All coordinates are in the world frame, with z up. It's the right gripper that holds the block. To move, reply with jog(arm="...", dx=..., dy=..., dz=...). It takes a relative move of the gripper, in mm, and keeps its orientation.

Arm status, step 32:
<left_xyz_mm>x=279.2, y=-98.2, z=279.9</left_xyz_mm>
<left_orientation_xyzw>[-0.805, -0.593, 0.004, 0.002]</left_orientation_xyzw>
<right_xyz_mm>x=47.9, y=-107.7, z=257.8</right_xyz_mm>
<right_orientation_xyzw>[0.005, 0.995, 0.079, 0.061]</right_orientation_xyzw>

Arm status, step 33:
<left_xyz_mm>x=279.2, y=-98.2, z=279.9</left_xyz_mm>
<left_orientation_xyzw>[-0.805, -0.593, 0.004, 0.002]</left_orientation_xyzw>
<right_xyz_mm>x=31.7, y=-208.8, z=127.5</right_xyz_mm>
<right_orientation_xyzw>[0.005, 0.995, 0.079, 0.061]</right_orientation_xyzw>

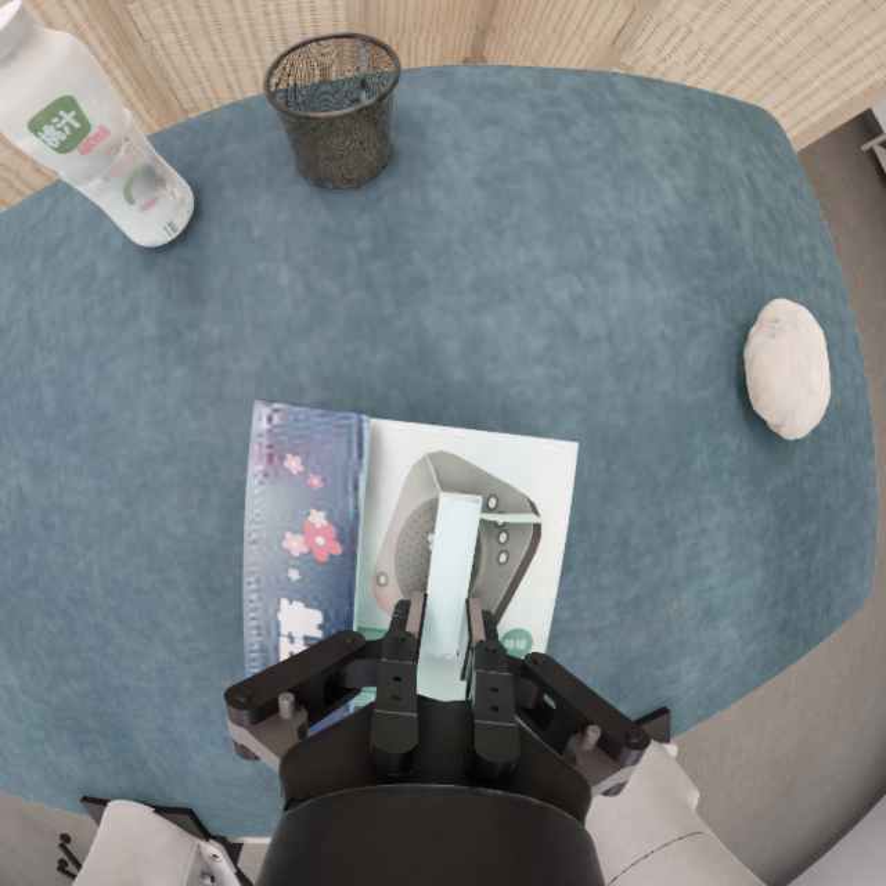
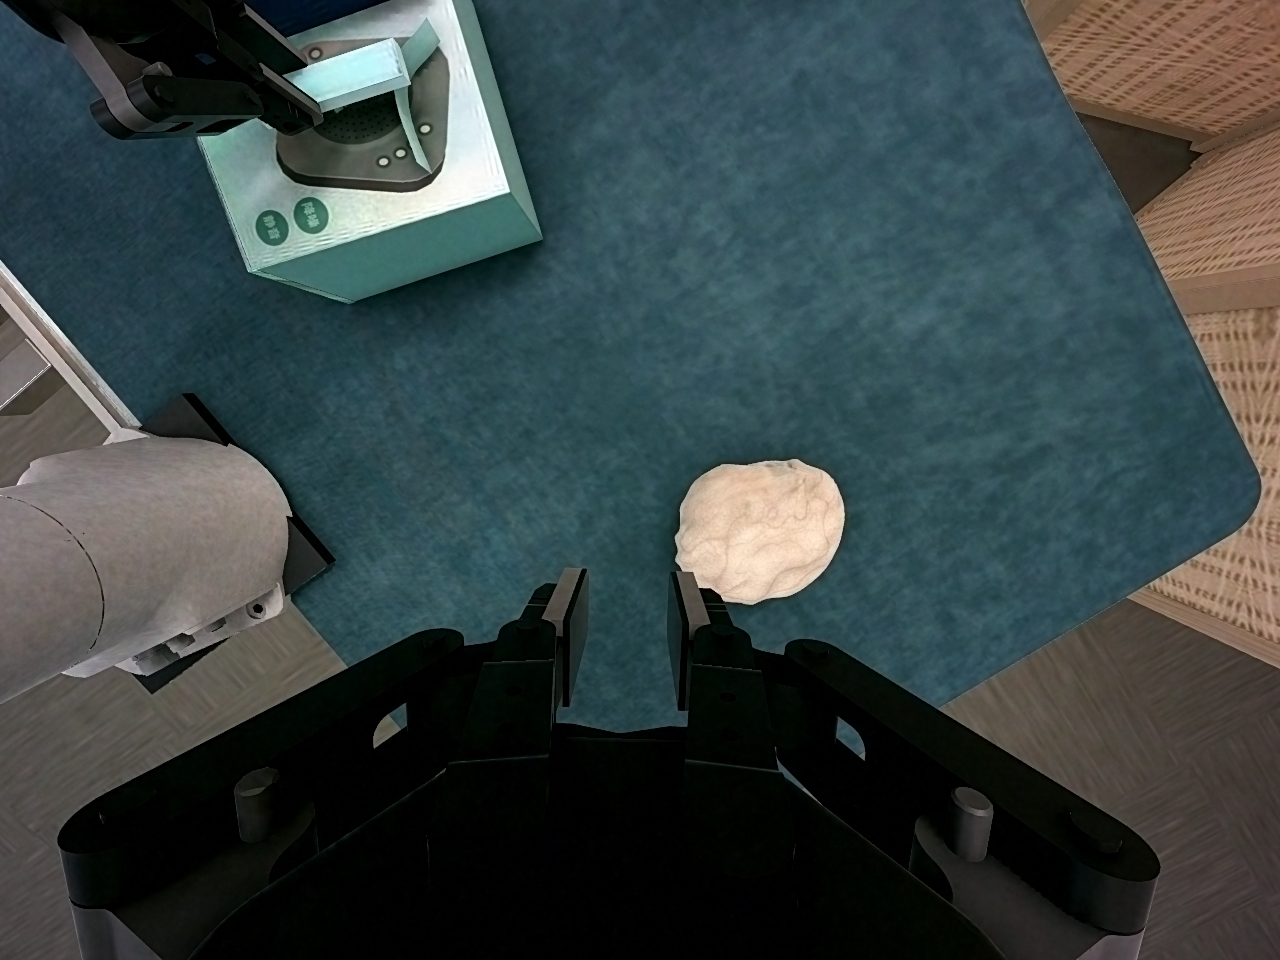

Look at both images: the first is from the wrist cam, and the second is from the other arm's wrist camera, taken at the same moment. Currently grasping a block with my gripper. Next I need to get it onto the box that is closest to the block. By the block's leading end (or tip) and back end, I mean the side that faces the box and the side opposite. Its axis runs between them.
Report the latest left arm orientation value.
[-0.805, -0.593, 0.004, 0.002]
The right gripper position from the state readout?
x=31.7, y=-208.8, z=127.5
